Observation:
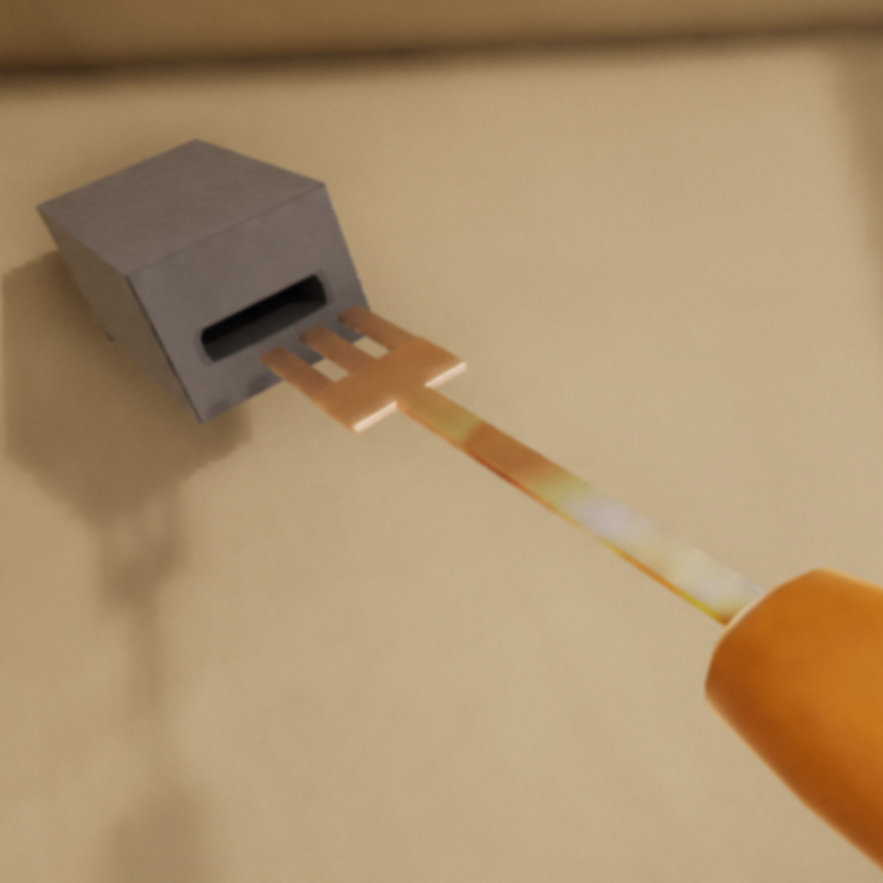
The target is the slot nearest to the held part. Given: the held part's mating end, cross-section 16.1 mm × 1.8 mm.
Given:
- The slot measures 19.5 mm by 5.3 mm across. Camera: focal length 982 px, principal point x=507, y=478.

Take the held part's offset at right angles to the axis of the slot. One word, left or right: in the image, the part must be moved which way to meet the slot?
left

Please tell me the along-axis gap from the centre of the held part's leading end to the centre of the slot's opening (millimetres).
13.1 mm

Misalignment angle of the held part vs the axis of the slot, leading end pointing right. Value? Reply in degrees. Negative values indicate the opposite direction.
-1

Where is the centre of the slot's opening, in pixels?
x=265, y=318

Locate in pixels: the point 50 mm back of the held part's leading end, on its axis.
x=535, y=466

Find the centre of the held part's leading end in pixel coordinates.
x=309, y=332

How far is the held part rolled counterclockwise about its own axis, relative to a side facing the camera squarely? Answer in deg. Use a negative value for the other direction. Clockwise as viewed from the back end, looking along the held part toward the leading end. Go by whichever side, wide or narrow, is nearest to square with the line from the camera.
-34

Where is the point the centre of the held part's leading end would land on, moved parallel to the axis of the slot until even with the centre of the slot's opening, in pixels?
x=270, y=308

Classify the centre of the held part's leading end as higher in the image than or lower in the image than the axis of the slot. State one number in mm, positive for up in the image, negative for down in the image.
1.3

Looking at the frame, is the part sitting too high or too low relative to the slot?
Too high

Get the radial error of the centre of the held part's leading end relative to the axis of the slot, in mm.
1.6 mm
